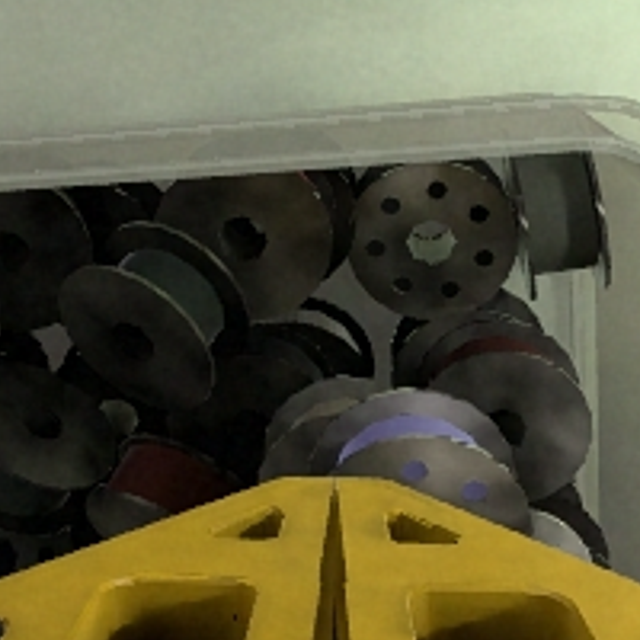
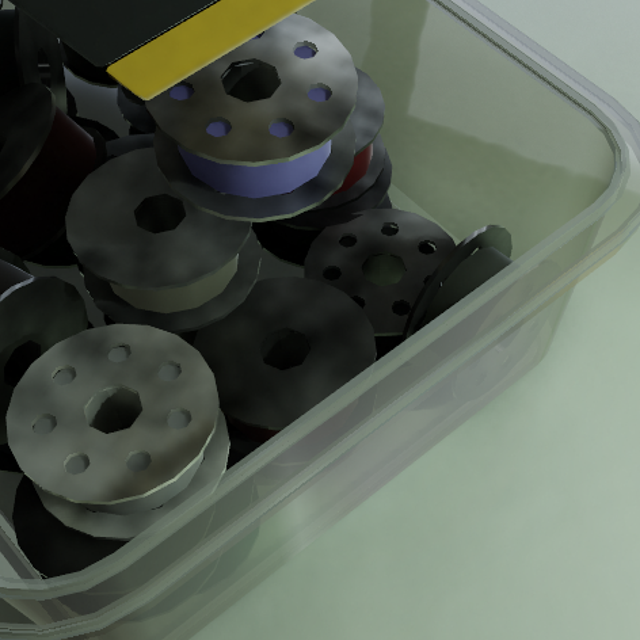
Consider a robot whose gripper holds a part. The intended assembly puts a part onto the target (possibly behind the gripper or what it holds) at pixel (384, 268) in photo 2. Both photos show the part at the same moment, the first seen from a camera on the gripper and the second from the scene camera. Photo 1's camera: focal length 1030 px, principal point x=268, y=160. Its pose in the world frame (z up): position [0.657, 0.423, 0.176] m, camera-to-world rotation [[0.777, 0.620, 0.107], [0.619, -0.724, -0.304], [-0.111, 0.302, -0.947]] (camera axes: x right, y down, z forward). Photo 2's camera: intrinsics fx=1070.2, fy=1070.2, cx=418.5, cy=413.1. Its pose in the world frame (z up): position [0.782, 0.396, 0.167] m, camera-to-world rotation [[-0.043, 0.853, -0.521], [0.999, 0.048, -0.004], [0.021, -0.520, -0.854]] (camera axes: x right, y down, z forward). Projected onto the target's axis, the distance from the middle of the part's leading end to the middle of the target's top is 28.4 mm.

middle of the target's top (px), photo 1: x=431, y=242
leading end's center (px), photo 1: x=410, y=480
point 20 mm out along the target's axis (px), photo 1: x=438, y=315
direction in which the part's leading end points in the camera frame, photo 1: [0.04, -0.29, 0.96]
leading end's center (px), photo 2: x=255, y=143
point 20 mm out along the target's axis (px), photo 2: x=382, y=157
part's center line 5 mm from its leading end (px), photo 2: x=253, y=108
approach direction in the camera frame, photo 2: [-0.02, 0.52, 0.85]
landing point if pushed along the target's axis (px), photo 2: x=280, y=307
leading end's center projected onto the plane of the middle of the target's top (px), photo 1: x=406, y=347

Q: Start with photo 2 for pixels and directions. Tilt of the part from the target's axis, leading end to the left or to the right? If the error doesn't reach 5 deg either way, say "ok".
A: ok

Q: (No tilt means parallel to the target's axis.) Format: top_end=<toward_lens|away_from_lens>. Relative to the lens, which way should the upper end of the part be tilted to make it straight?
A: top_end=away_from_lens

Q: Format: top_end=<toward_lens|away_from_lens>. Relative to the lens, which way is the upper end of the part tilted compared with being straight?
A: top_end=toward_lens

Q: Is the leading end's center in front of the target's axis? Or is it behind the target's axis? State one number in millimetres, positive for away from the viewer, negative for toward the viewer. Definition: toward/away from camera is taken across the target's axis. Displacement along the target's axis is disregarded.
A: -5.2
